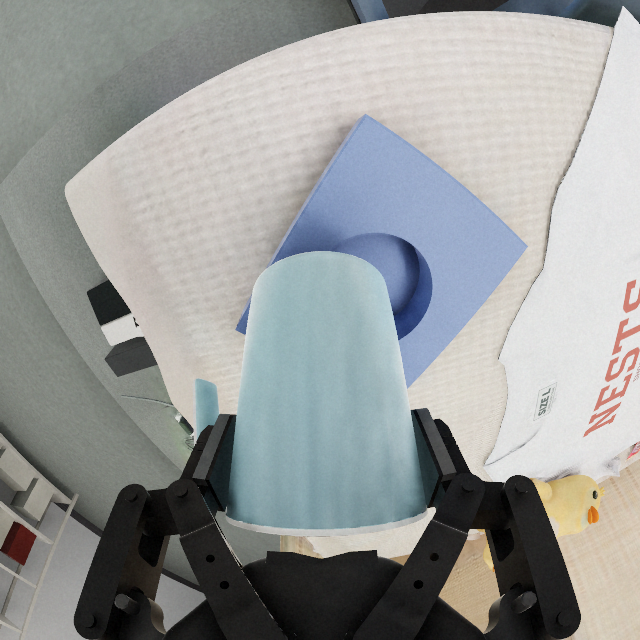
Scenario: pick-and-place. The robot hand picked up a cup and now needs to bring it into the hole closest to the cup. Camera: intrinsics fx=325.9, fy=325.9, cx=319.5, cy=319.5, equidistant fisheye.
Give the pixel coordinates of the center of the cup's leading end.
(319, 289)

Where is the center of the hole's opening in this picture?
(371, 295)

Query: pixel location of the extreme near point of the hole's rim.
(360, 233)

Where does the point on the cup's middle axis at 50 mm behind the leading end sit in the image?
(322, 388)

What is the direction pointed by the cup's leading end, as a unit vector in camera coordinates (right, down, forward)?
[-0.03, -0.89, 0.46]

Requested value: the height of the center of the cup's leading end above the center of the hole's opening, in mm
19.8 mm

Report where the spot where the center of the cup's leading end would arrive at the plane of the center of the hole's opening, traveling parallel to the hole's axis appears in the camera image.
(318, 274)

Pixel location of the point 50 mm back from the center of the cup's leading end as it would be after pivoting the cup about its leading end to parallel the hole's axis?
(320, 347)

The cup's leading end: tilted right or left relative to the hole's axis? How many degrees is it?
right, 5°

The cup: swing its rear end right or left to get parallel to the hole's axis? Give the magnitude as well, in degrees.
right, 5°

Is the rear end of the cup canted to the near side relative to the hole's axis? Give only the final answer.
no

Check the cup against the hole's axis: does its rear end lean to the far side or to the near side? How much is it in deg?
far side, 32°

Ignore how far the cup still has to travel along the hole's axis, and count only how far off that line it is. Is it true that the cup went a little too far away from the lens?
No

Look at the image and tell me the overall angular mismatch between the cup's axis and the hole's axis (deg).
33°
